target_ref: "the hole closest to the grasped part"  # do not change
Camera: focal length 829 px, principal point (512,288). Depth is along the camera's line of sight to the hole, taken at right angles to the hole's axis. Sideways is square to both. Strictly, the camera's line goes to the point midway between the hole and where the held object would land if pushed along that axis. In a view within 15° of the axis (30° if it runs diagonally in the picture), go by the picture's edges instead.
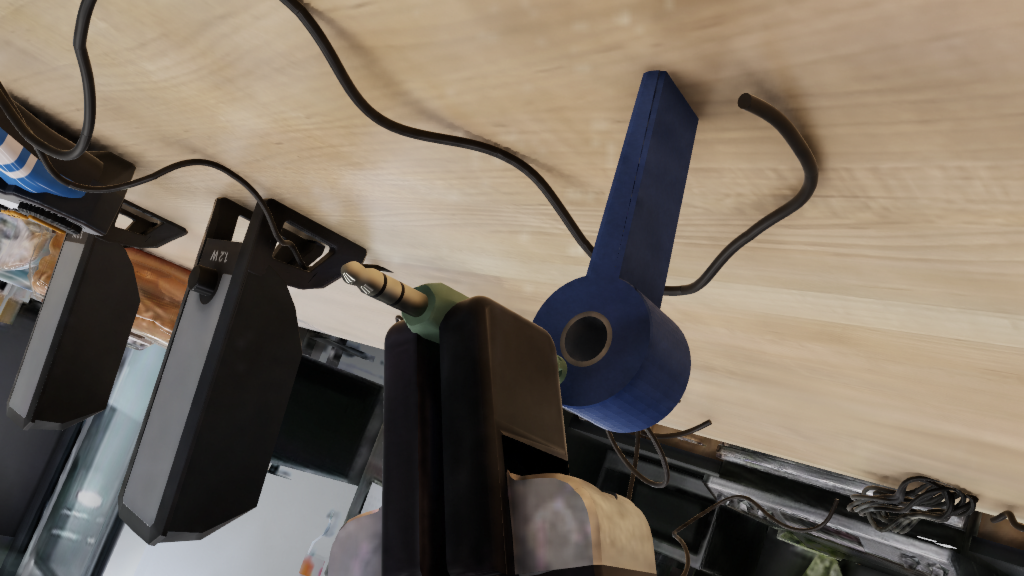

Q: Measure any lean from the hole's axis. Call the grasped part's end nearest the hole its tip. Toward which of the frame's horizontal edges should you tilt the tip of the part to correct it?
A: Toward the bottom edge
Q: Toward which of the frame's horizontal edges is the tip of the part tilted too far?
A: Toward the top edge
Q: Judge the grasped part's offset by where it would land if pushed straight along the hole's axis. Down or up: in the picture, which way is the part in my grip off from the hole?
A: down
